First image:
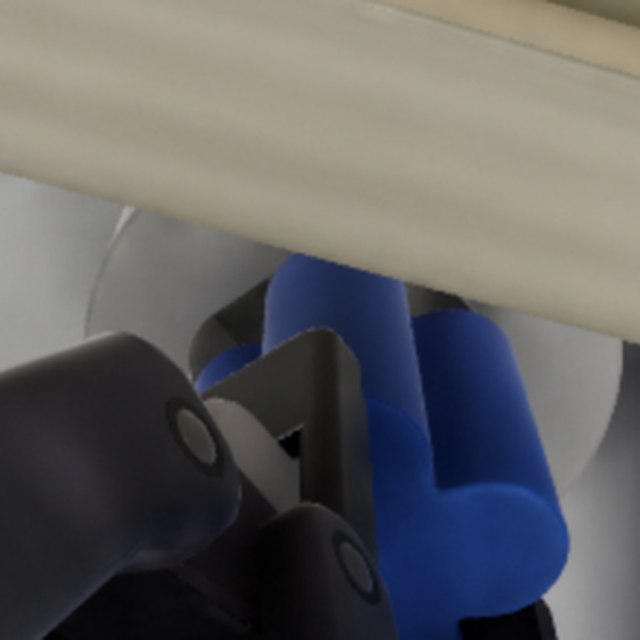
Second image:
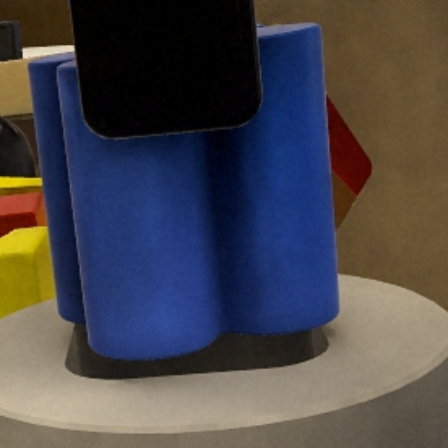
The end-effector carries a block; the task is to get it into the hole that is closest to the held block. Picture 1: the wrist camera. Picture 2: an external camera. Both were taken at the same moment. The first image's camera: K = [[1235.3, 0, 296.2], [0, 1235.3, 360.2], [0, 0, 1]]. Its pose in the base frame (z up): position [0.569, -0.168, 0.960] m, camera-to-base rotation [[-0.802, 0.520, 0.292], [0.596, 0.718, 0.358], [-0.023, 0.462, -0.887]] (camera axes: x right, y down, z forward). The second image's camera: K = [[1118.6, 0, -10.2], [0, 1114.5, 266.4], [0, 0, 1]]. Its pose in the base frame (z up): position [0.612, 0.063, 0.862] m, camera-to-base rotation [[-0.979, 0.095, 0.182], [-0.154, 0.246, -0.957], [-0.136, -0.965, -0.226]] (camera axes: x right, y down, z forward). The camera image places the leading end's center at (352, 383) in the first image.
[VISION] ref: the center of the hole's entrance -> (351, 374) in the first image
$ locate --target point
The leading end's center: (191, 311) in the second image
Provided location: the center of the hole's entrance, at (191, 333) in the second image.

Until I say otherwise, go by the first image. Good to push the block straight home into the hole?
No. Roll the block 19° clockwise, as seen from its tail end. Then slide it straight in.
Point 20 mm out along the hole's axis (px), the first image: (353, 451)
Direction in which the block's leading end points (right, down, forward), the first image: [0.01, -0.48, 0.88]
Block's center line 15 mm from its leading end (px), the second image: (181, 215)
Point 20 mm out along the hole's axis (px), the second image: (178, 204)
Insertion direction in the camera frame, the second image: [0.14, 0.96, 0.23]
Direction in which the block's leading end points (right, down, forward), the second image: [0.14, 0.96, 0.24]
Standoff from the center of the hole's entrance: 3.3 mm
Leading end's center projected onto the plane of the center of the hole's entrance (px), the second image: (193, 332)
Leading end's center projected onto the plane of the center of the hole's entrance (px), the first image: (351, 372)
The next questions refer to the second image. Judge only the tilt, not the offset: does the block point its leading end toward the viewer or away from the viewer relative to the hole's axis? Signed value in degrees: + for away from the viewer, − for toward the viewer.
1
